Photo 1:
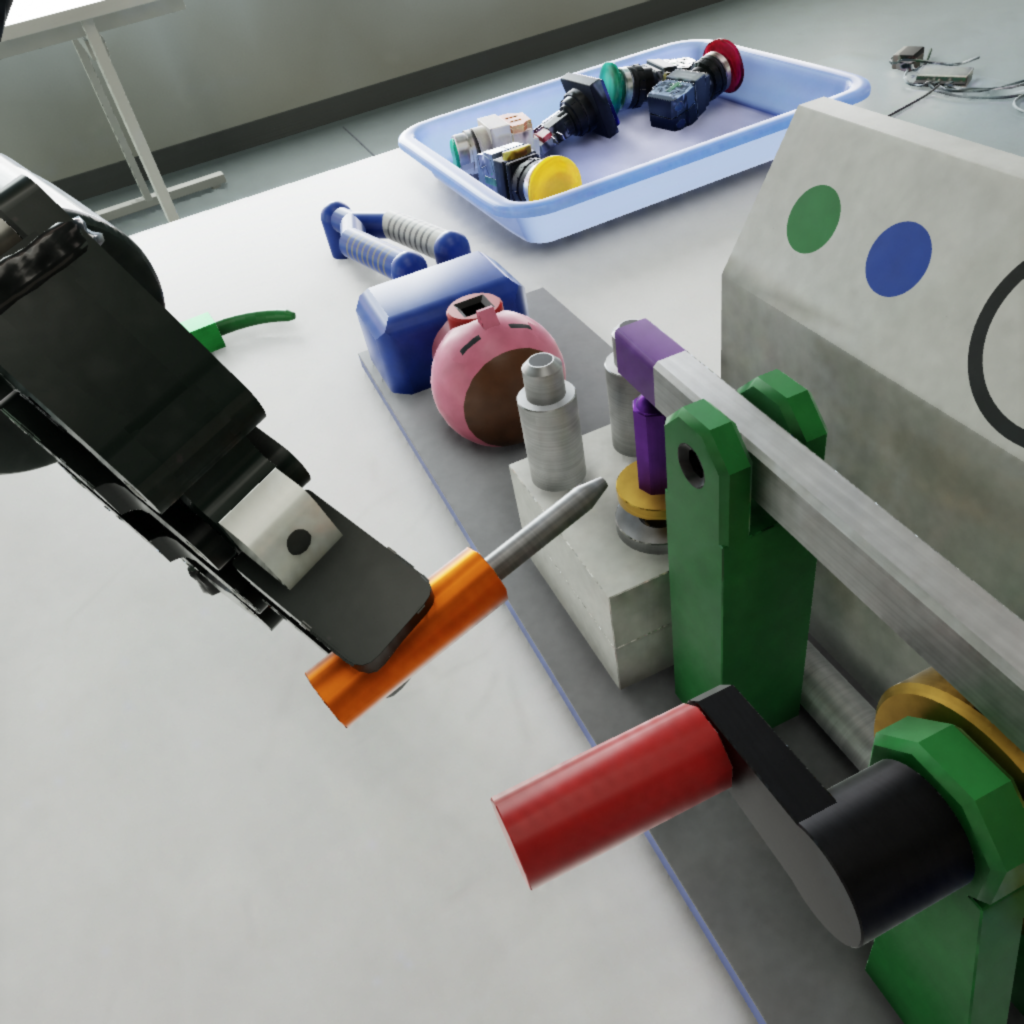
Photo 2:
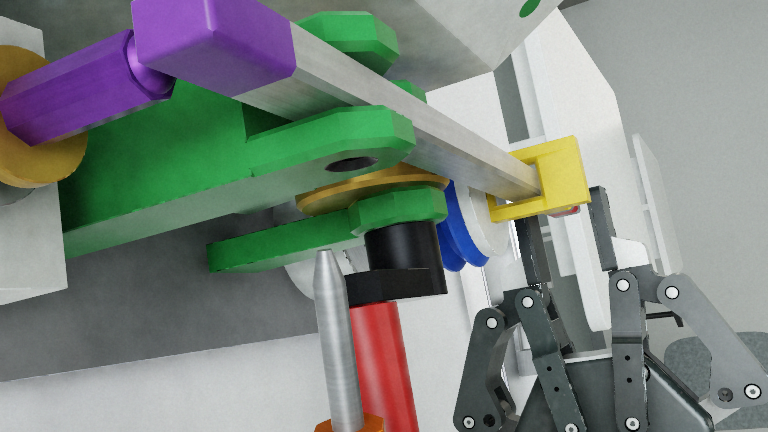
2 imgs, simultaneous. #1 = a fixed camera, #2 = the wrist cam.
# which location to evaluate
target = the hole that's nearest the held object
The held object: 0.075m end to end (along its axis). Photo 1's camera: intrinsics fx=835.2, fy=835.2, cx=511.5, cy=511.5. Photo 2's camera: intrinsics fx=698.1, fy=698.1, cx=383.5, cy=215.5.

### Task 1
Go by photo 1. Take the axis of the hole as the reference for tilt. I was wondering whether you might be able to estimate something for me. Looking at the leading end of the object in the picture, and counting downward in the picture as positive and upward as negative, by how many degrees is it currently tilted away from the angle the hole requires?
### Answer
-15°
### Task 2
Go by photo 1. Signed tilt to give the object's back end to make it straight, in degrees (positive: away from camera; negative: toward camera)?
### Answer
+4°
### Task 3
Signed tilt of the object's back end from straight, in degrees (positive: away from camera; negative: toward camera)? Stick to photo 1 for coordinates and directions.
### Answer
-4°
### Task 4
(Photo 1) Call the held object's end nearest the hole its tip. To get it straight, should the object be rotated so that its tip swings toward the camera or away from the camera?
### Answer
Toward the camera
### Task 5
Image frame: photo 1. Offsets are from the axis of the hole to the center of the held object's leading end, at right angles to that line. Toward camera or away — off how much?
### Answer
9.3 mm away from the camera.
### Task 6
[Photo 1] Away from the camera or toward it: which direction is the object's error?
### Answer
Away from the camera.
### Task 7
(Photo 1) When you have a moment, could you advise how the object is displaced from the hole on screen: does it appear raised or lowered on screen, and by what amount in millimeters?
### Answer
Raised, 4.0 mm
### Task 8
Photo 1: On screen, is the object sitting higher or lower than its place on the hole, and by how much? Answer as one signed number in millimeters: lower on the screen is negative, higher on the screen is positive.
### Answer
+4.0 mm
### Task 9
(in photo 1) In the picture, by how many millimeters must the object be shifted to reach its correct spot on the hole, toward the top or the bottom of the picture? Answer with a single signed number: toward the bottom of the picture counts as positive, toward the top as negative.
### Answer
+4.0 mm
